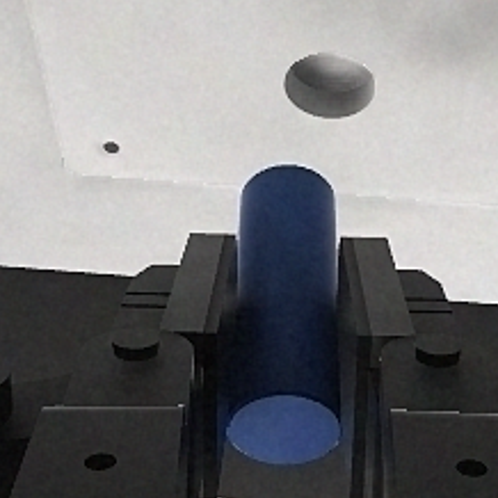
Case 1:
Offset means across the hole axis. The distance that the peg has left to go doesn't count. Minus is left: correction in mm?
5.5 mm

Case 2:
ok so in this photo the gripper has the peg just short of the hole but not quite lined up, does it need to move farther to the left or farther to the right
farther to the right

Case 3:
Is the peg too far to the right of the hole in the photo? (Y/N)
N

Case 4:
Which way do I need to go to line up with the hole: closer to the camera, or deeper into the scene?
Deeper into the scene.

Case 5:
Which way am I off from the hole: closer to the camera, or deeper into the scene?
Closer to the camera.

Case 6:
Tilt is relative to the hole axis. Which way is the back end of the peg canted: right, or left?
It's canted right.

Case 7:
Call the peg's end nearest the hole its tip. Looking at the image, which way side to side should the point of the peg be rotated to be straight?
Right

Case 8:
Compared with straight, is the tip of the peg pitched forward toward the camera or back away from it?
The tip is pitched back away from the camera.
